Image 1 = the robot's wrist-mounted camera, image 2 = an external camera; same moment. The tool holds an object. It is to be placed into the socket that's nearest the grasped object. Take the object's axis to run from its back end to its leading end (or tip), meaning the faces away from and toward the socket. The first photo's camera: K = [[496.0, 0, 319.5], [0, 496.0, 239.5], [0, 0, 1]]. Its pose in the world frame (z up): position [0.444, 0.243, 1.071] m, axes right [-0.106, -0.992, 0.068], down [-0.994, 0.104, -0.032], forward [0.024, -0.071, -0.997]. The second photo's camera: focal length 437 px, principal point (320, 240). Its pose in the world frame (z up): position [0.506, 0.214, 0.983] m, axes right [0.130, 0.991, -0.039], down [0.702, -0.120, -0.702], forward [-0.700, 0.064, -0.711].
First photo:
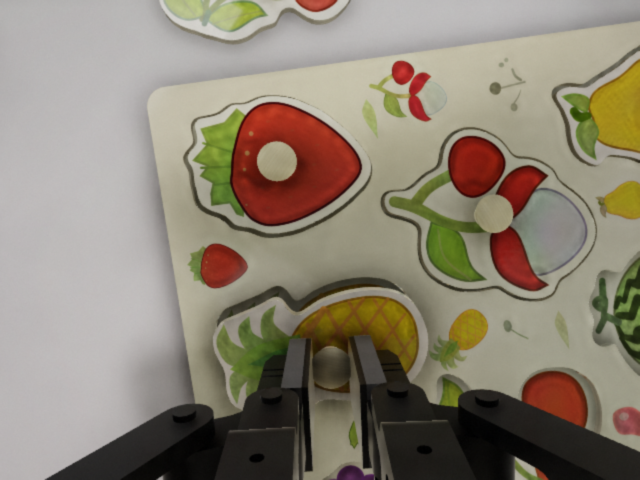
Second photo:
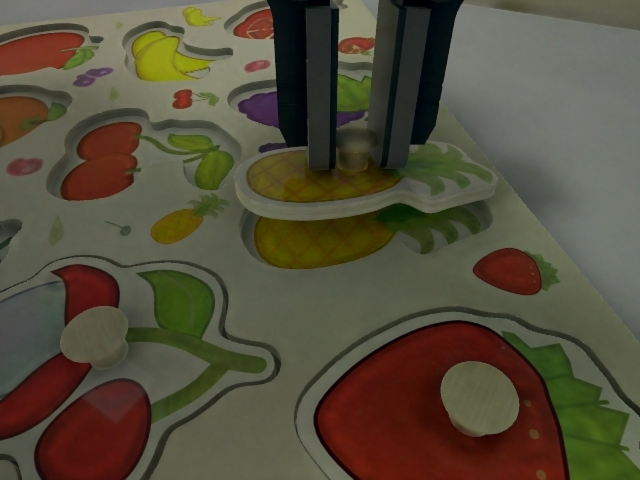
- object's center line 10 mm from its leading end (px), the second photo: (364, 147)
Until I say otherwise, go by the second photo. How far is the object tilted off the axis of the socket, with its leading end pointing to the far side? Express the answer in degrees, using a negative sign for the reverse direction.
-11.8
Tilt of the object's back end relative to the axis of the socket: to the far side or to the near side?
far side
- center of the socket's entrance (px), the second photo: (361, 209)
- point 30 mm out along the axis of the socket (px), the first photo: (327, 358)
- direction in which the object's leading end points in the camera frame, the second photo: [-0.01, 0.83, 0.56]
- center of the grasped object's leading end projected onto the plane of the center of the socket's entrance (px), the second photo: (360, 209)
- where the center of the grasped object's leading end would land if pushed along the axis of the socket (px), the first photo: (320, 341)
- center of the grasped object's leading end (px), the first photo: (322, 346)
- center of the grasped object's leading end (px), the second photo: (361, 182)
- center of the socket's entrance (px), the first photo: (320, 340)
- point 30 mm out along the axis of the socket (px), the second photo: (364, 114)
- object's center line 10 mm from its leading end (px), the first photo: (323, 358)
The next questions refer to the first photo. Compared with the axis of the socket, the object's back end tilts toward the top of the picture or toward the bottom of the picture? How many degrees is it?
down, 11.5 degrees
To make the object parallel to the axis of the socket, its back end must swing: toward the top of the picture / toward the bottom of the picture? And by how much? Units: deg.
up, 11.5 degrees
